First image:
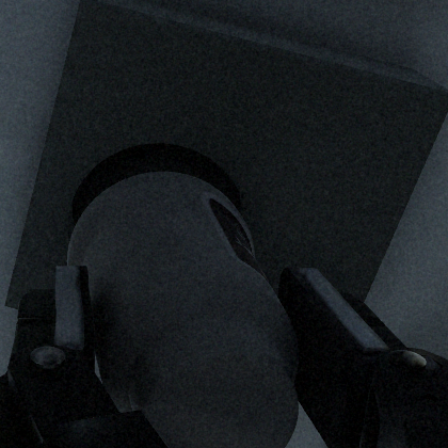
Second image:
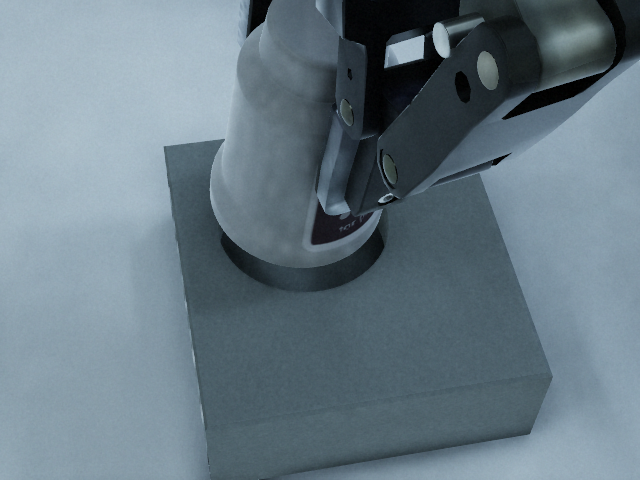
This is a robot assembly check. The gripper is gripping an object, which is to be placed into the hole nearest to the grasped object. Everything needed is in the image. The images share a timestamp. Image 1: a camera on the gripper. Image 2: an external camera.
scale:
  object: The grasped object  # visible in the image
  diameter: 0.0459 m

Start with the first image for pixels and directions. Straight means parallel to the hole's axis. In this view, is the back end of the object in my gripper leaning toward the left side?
No

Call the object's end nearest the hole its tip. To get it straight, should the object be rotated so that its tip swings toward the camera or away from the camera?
Toward the camera

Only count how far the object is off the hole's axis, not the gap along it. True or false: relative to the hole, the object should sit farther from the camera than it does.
False

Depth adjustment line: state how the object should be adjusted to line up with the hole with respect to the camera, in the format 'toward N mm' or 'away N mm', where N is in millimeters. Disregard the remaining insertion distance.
toward 2.5 mm

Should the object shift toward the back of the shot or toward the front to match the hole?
Toward the front
